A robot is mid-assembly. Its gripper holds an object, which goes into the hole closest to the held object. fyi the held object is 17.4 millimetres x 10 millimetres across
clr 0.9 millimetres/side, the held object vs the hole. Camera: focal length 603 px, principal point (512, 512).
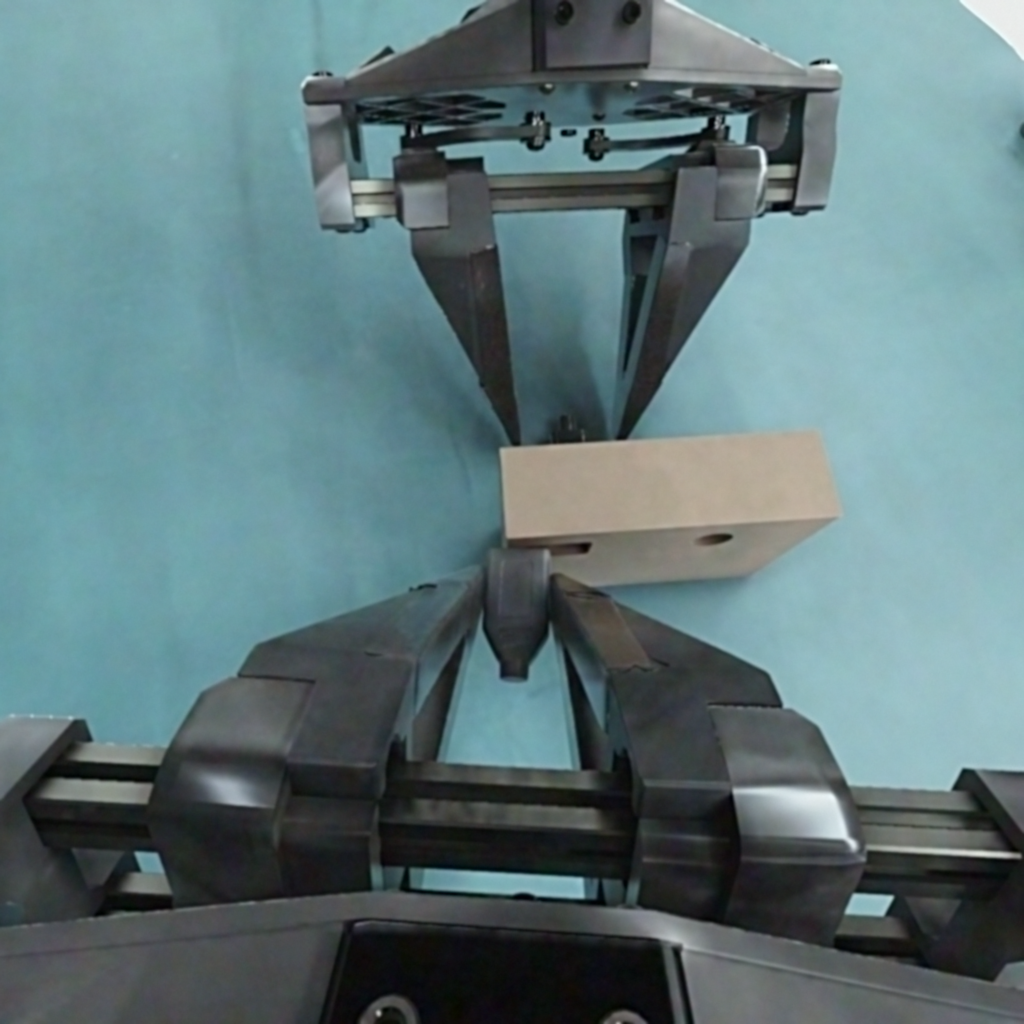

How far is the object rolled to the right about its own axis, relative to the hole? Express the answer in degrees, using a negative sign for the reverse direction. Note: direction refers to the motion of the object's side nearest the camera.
-6
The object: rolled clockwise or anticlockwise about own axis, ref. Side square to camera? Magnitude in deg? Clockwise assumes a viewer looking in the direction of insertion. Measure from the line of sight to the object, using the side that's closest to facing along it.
Anticlockwise, 6°
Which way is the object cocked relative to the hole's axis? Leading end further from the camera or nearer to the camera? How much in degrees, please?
Further, 7°
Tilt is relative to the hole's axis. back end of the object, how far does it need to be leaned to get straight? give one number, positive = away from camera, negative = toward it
+7°
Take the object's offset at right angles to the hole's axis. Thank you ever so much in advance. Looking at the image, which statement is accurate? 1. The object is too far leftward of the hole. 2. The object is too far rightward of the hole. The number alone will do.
1
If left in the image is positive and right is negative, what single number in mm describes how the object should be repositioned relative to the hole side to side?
-11 mm
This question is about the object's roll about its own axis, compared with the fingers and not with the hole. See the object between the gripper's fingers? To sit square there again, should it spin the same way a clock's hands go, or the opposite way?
It should spin the same way as a clock's hands, by 6°.
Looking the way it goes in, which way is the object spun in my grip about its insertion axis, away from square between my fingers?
Counterclockwise
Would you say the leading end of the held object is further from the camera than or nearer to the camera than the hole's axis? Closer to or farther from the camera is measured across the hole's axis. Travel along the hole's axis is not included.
Nearer
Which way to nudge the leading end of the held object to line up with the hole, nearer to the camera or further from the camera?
Further
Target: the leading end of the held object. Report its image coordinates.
(519, 553)
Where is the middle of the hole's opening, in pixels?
(557, 550)
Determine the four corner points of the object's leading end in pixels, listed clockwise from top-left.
(486, 546), (549, 546), (551, 560), (491, 560)
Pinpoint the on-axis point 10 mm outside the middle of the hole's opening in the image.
(560, 584)
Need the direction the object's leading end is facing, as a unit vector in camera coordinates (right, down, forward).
[0.05, -0.89, 0.46]
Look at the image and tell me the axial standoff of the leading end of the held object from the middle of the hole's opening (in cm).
0.1 cm
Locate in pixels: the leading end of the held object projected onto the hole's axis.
(557, 554)
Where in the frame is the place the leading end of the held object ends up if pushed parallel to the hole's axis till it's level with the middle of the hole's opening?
(519, 549)
